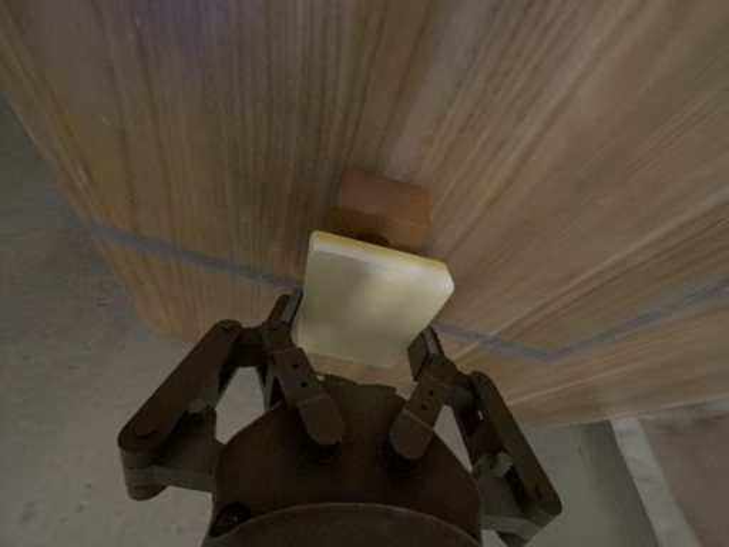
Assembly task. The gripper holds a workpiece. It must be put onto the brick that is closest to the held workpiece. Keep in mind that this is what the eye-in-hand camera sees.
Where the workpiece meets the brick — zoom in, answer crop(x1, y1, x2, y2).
crop(300, 160, 520, 380)
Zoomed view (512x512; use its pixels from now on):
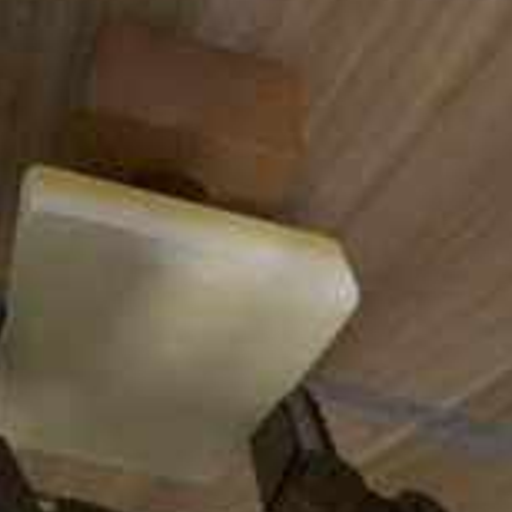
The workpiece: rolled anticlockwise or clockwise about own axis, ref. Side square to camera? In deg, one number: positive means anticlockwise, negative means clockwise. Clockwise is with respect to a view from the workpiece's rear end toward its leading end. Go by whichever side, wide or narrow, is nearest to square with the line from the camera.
-9
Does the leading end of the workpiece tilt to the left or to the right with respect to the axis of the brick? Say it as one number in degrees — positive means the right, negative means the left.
0
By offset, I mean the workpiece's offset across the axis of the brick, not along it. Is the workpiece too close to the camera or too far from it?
Too far
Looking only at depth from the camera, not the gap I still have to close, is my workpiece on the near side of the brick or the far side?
It's on the far side.
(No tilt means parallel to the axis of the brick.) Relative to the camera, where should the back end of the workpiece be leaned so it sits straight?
Away from the camera
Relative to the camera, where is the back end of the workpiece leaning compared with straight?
Toward the camera
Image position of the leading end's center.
[137, 330]
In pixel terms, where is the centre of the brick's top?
[146, 269]
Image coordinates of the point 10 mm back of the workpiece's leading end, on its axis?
[133, 360]
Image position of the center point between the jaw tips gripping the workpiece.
[134, 357]
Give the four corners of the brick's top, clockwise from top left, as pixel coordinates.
[79, 101], [308, 158], [188, 374], [39, 342]
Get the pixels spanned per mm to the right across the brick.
3.5
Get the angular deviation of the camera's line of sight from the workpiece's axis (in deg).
53 degrees
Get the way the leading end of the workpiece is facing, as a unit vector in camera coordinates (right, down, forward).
[0.10, -0.73, 0.68]
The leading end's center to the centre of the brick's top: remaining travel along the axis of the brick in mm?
15.1 mm
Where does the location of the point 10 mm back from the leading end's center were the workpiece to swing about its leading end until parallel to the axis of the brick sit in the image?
[133, 361]
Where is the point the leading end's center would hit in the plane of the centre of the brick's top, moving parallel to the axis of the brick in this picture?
[143, 288]
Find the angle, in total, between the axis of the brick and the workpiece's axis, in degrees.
3 degrees
